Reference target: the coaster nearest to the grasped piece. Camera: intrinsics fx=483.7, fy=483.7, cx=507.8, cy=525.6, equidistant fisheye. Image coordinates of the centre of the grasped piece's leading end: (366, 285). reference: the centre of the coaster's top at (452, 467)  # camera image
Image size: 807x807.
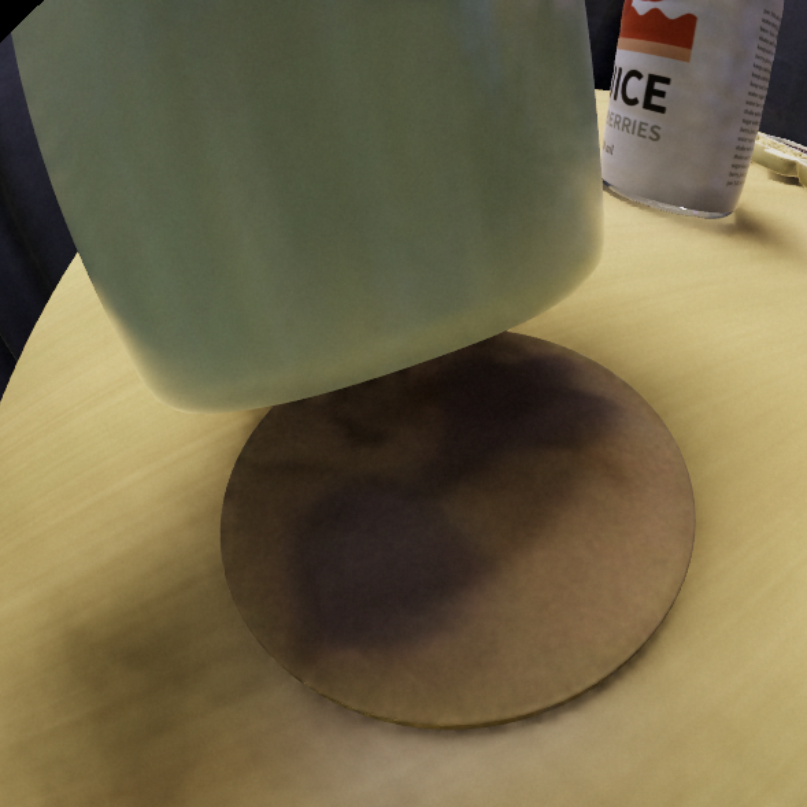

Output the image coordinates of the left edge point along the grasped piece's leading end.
(170, 359)
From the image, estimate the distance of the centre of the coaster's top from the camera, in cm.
8.7 cm
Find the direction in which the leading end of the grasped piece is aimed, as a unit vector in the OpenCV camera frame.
[0.13, 0.68, 0.72]
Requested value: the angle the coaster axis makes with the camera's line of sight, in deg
40 degrees
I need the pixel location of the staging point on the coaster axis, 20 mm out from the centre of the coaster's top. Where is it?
(445, 381)
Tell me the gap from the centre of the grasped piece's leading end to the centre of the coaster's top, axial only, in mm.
27 mm
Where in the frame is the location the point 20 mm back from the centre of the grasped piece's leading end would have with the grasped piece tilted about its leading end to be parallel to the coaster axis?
(350, 177)
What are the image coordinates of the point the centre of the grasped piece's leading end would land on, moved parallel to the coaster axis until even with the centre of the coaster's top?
(386, 397)
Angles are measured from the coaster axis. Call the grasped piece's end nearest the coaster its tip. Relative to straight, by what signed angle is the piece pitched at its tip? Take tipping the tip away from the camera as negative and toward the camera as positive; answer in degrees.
+13°
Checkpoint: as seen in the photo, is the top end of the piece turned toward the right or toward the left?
left
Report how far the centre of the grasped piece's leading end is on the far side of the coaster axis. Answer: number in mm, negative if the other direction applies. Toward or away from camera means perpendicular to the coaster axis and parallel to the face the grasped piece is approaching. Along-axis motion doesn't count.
22
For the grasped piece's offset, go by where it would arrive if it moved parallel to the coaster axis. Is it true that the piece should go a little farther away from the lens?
No
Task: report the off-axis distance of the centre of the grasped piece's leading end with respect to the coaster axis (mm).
24 mm
